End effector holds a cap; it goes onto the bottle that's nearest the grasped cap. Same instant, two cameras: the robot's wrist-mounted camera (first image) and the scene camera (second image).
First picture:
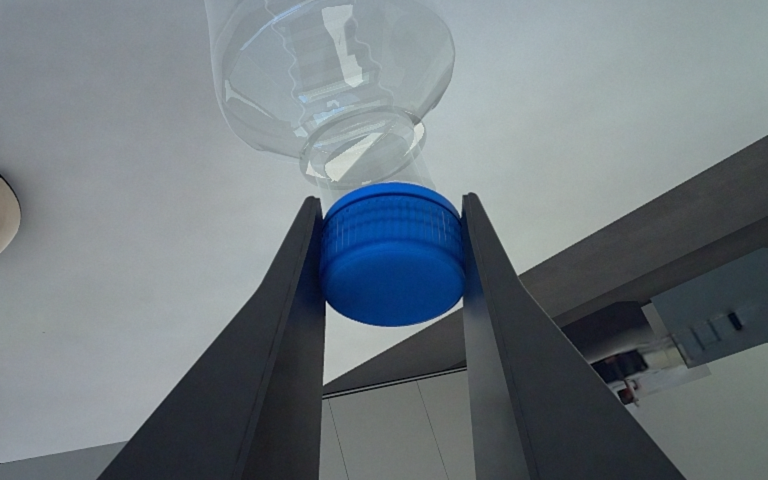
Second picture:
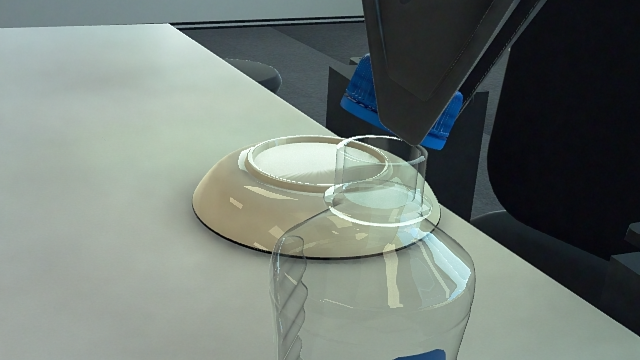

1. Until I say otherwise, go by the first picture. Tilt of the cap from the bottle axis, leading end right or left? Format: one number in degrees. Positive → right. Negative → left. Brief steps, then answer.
Leading end at (391, 232)
10 mm back along its center line: (393, 267)
If it were straight, that would be at (405, 271)
The difference has a component of 10.1 px left
At about 4.57 px/mm, that's 10.1 / 4.57 = 2.2 mm
Its tail end leans asin(2.2 / 10) = 13° that way, so its leading end points right
Final answer: 13
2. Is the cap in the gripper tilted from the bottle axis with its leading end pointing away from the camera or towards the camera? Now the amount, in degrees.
Away, 18°
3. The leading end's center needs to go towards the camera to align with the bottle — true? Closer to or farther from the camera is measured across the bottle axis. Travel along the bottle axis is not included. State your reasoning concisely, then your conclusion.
The first picture: leading end at (391, 232), bottle at (383, 208)
The second picture: leading end at (390, 126), bottle at (382, 149)
Let g be the gap along the axis, d the offset away from the first picture's camera, and s the offset to the right in the first picture
s ≈ 0.1 mm
In the first picture it looks 5.7 mm out along the axis: 0.9 g + 0.44 d = 5.7
In the second picture it looks 1.8 mm across the axis (right is positive): -0.99 d - 0.13 s = 1.8
Solving: g = 7.2 mm, d = -1.8 mm
Final answer: No
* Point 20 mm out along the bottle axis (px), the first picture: (409, 284)
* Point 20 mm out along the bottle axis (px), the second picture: (388, 82)
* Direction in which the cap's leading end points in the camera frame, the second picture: [-0.39, 0.90, 0.21]
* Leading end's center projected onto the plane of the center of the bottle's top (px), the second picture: (388, 150)
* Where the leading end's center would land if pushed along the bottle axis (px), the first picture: (382, 205)
